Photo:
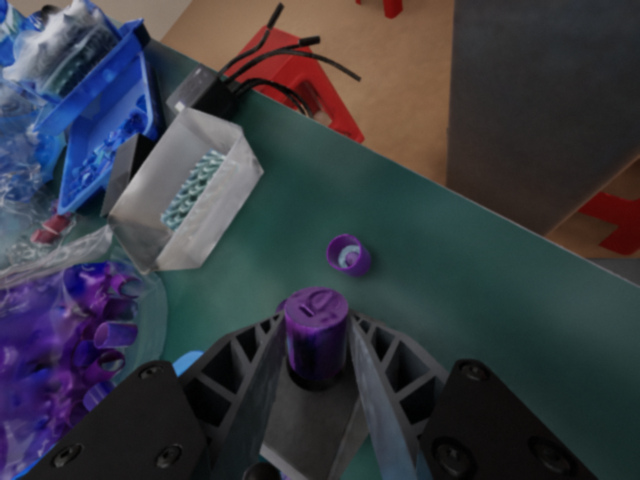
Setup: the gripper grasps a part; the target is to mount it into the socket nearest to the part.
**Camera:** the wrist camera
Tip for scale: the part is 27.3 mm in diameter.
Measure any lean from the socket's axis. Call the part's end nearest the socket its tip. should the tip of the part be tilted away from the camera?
yes
